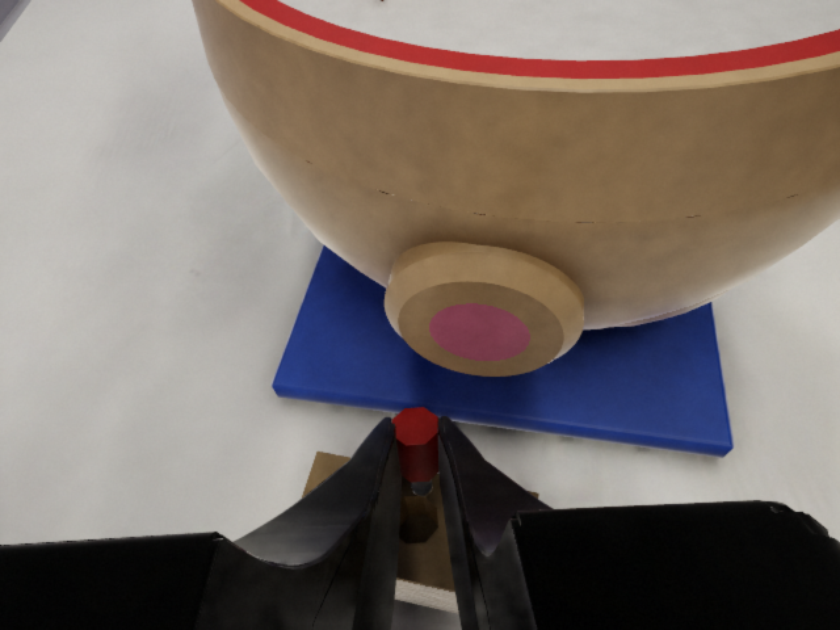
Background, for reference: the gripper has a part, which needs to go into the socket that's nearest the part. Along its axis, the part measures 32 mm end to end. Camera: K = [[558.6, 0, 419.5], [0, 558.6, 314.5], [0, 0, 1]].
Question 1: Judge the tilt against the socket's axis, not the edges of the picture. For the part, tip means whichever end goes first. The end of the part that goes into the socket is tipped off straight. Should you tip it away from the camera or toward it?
away
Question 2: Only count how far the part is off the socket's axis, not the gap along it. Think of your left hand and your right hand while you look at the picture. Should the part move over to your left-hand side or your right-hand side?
It should move over to the left-hand side.
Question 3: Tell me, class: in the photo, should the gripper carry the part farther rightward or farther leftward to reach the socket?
It should carry it farther leftward.
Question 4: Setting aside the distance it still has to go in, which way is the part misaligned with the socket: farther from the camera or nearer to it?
Farther
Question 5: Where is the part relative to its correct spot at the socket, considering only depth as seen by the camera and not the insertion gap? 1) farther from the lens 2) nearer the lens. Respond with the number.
1
